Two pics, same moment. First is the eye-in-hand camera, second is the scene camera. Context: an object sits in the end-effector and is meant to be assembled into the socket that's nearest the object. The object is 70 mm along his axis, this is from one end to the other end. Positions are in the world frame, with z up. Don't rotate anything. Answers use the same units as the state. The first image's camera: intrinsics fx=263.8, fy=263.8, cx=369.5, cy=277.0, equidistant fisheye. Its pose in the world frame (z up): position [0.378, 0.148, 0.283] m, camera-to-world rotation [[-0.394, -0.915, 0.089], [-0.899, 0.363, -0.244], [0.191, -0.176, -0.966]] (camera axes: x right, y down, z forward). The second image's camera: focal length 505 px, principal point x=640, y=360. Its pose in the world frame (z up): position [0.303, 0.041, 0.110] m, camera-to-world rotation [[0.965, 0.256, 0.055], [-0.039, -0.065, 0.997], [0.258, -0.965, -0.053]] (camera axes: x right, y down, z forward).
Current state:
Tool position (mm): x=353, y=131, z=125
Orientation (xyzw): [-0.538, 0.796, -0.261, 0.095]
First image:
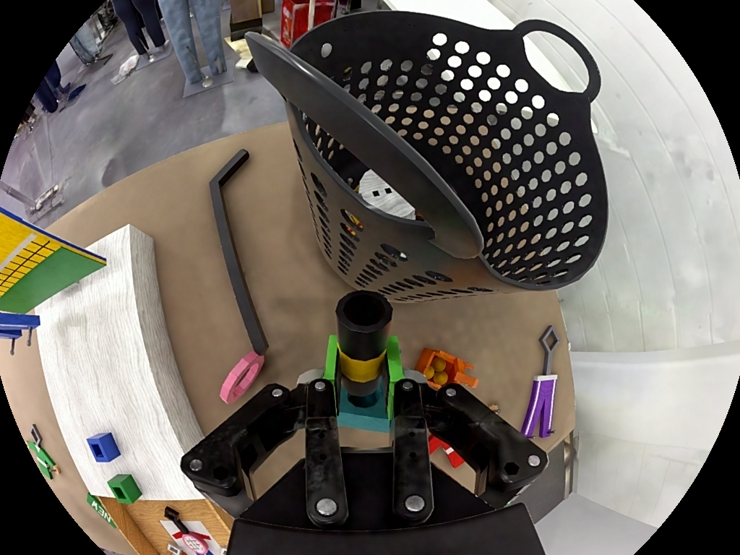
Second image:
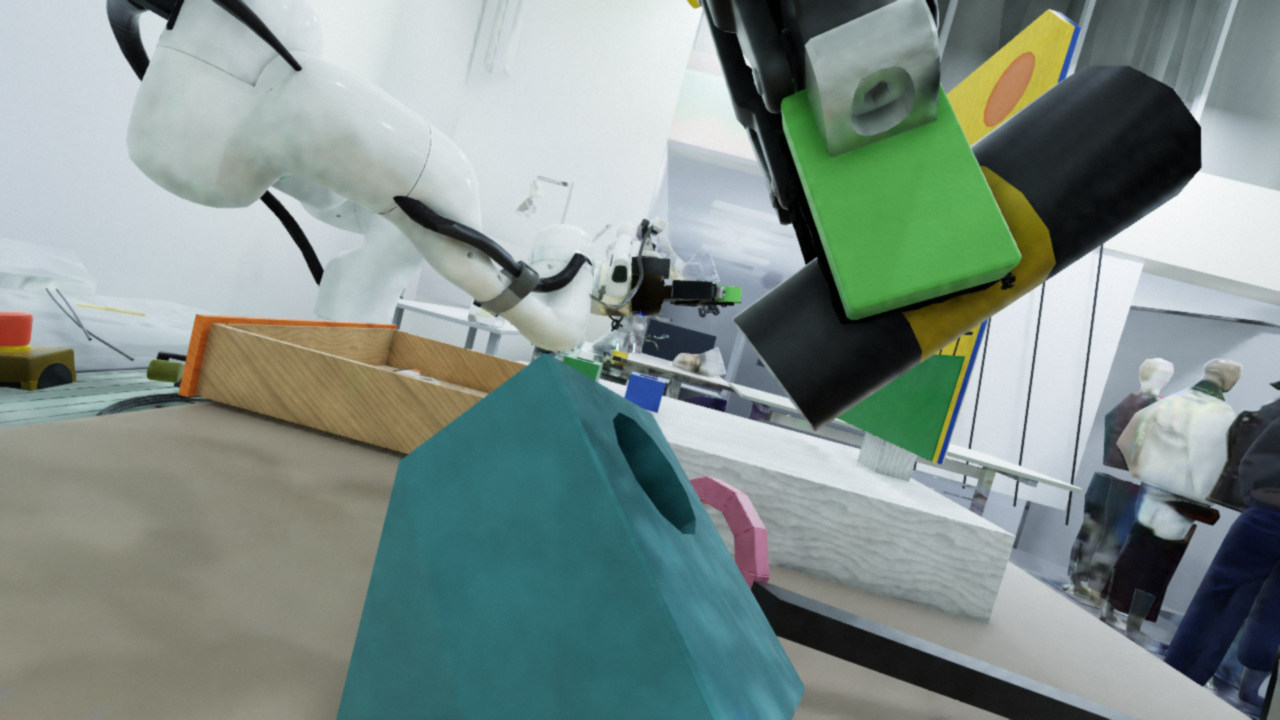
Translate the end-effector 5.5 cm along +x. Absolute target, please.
x=408, y=131, z=125
